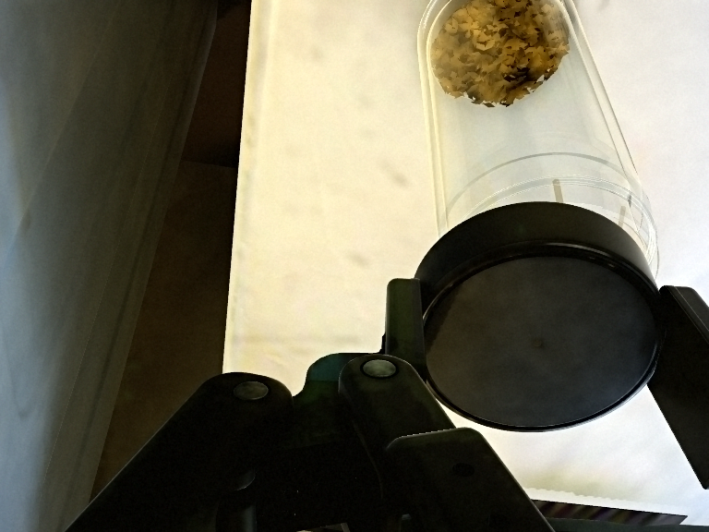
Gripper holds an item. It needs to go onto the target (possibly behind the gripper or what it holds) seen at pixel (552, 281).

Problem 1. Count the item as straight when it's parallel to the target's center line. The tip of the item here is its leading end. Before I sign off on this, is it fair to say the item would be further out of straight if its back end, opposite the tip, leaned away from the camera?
No
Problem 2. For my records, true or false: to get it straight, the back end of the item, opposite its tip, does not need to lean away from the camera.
False
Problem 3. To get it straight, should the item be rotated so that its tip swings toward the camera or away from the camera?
Toward the camera
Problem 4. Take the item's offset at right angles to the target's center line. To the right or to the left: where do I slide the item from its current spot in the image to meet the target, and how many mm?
To the right, 5.6 mm
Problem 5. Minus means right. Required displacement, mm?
-5.6 mm
